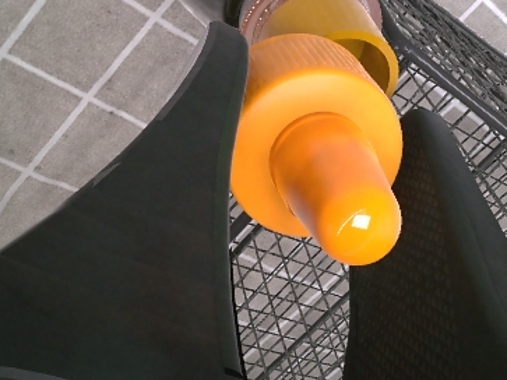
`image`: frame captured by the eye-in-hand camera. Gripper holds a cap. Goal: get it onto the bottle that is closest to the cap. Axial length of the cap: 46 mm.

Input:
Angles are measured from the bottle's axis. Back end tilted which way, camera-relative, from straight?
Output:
Toward the camera.
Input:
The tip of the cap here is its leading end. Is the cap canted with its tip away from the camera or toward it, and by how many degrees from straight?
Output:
Tip away from the camera, 18°
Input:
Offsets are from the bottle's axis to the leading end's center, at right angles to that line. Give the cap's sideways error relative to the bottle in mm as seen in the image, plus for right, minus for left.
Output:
-10 mm
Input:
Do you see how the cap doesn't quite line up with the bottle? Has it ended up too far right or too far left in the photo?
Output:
It's ended up too far left.
